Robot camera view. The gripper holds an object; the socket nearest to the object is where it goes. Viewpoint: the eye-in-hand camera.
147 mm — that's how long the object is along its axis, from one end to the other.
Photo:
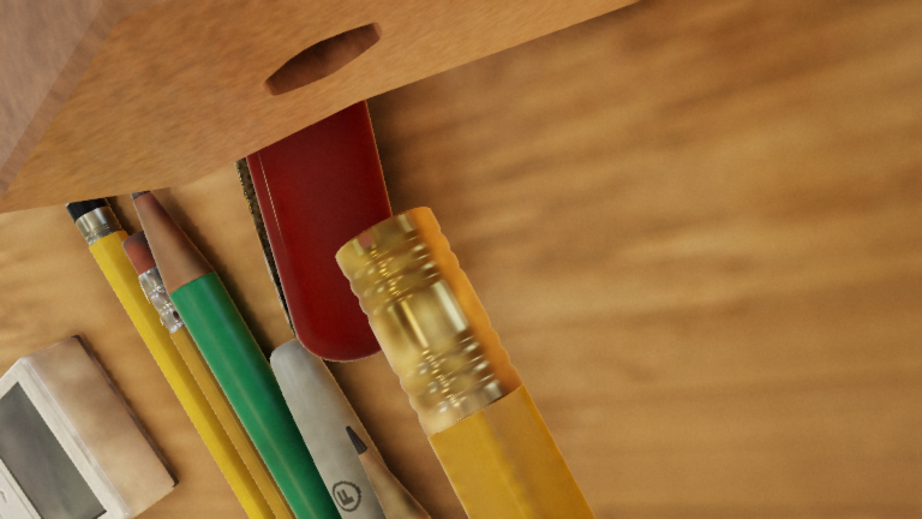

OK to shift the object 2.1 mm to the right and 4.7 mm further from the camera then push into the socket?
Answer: No. That move goes the wrong way. Swing the object's tail end 10.8° further from the camera, pivoting on its leading end. Move the object 2.1 mm to the right and 4.7 mm nearer to the camera. Then push it straight in.
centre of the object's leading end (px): (382, 232)
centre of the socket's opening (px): (323, 60)
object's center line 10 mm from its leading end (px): (451, 363)
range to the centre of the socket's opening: 5.0 cm
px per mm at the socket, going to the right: 16.3
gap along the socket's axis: 10.9 mm
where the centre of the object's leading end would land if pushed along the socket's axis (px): (303, 90)
